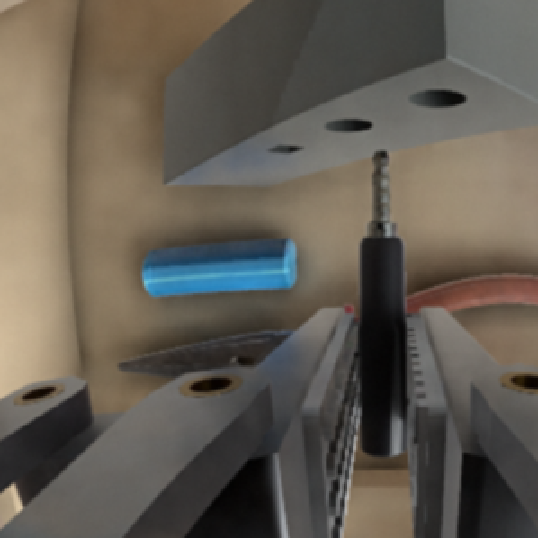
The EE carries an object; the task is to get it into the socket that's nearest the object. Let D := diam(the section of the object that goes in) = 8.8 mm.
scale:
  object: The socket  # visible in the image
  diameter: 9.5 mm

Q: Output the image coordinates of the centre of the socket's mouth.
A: (348,125)

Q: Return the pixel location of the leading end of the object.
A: (381,150)

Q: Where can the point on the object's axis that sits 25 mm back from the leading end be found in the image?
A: (382,276)

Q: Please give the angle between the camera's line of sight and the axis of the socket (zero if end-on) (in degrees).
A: 74

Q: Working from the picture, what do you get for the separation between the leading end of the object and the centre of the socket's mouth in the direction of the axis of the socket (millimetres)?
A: 5.8

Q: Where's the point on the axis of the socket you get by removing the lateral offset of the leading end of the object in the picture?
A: (348,153)

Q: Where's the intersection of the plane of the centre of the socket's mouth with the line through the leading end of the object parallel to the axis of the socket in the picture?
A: (380,122)

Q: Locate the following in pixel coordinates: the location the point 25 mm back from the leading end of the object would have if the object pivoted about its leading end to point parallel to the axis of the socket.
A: (382,276)

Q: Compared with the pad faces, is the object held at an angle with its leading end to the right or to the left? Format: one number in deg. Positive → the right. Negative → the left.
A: 0

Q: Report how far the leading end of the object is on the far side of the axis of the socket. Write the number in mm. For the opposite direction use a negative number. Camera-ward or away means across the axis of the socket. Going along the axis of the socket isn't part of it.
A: -1.8

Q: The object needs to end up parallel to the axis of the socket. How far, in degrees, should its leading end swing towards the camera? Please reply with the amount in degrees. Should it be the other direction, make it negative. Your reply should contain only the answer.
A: -4
